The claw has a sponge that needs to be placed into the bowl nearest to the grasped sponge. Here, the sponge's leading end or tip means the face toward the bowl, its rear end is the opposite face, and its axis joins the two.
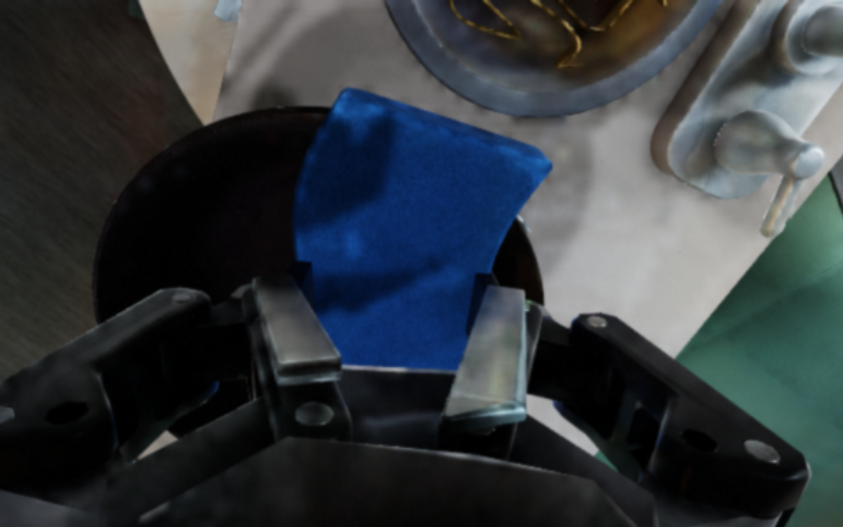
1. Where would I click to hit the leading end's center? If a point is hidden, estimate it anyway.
(395, 273)
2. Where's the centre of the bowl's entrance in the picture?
(325, 337)
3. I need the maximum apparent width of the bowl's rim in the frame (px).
443
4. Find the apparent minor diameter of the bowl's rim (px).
368
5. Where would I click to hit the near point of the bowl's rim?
(345, 115)
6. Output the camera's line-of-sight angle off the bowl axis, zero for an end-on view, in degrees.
35
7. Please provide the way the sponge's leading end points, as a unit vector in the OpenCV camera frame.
[-0.03, -0.51, 0.86]
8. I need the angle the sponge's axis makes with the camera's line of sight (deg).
29
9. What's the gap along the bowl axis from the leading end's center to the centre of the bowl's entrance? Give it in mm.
6.3 mm
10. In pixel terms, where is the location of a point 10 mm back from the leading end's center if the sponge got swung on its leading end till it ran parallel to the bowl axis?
(395, 286)
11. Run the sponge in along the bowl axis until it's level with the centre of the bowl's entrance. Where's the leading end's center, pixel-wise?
(395, 265)
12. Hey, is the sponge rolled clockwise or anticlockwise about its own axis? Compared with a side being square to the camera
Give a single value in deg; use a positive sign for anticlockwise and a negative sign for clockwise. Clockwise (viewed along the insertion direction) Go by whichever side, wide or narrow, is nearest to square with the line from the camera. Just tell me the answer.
-11
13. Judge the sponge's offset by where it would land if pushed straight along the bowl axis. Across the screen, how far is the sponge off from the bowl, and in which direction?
22.6 mm to the right
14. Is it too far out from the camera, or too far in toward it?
Too far in toward the camera, 34.7 mm.
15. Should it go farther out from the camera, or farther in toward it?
Farther out from the camera, 34.7 mm.
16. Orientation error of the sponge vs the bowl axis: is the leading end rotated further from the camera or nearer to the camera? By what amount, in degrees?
2 deg nearer
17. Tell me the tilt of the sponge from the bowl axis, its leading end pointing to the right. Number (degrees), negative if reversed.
0
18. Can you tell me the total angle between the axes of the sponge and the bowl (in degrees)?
2
